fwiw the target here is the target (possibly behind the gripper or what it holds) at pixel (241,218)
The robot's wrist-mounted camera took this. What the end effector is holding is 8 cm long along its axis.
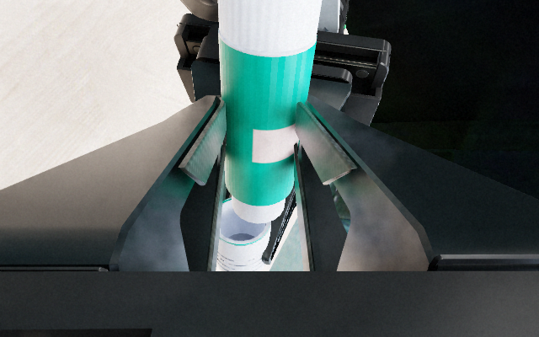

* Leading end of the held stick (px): (258, 201)
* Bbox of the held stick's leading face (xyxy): [231, 182, 284, 223]
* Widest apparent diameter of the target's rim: 52 px
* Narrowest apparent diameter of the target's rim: 43 px
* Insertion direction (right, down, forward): [-0.05, 0.68, 0.73]
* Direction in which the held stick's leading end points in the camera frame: [-0.06, 0.70, 0.72]
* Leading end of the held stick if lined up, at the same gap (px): (241, 195)
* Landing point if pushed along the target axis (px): (257, 224)

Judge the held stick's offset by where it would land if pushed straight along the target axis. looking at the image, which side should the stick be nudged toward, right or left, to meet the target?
left

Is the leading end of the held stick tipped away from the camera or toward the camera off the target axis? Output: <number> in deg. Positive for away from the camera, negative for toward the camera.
-1

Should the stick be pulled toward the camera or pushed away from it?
pushed

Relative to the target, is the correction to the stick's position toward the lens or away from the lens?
Away from the lens

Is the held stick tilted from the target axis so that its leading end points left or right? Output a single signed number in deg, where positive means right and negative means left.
0
